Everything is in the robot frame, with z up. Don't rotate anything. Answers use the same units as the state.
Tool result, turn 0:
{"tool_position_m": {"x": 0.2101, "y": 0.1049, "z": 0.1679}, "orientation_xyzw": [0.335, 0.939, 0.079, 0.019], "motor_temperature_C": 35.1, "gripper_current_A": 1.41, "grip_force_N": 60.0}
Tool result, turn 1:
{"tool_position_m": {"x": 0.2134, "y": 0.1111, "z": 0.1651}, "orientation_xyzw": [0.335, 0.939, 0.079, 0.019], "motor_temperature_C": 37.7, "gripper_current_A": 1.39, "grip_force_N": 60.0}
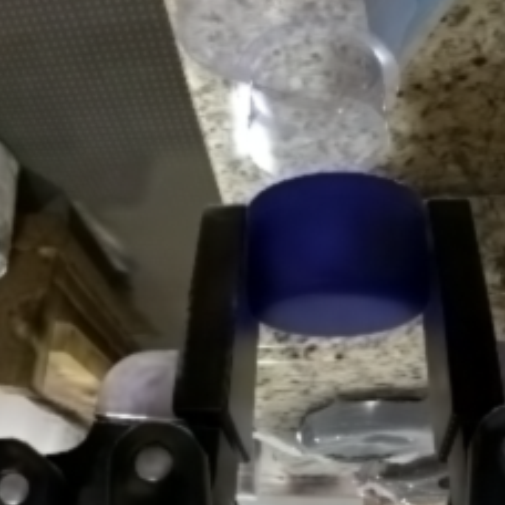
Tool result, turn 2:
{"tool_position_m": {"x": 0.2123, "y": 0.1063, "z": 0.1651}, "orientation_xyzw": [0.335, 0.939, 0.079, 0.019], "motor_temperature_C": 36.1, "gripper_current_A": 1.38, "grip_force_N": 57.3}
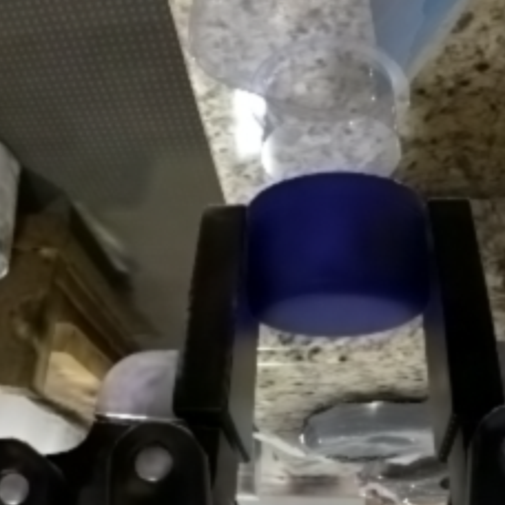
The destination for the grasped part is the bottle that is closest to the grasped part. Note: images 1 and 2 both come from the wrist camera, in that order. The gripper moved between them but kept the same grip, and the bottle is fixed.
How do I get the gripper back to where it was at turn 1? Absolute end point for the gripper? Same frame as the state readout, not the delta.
{"x": 0.2134, "y": 0.1111, "z": 0.1651}
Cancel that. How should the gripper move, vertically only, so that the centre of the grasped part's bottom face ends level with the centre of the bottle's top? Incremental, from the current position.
{"x": 0.0000, "y": 0.0000, "z": -0.0127}
